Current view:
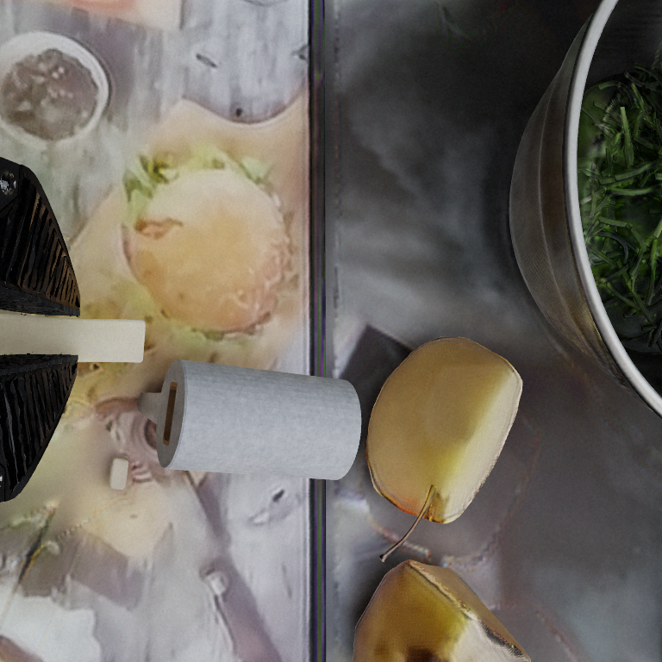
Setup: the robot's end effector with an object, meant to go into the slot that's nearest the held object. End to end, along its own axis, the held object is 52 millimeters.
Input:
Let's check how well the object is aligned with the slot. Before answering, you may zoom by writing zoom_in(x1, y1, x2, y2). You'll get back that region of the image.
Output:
zoom_in(0, 170, 310, 480)
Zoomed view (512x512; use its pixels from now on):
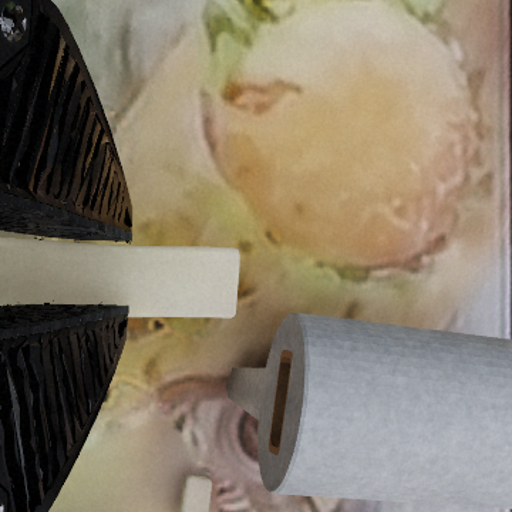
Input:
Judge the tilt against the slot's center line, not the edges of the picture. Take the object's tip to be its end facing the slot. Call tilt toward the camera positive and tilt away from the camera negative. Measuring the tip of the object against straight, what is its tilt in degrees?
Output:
+2°
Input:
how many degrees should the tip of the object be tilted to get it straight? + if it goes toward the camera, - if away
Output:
-2°
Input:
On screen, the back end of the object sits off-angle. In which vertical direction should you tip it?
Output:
Up
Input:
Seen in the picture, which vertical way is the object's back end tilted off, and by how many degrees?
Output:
Down, 5°
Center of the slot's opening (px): (280, 401)
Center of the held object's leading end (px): (238, 283)
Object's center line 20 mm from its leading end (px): (110, 278)
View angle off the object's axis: 81°
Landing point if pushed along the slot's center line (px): (291, 290)
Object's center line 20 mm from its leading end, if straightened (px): (111, 266)
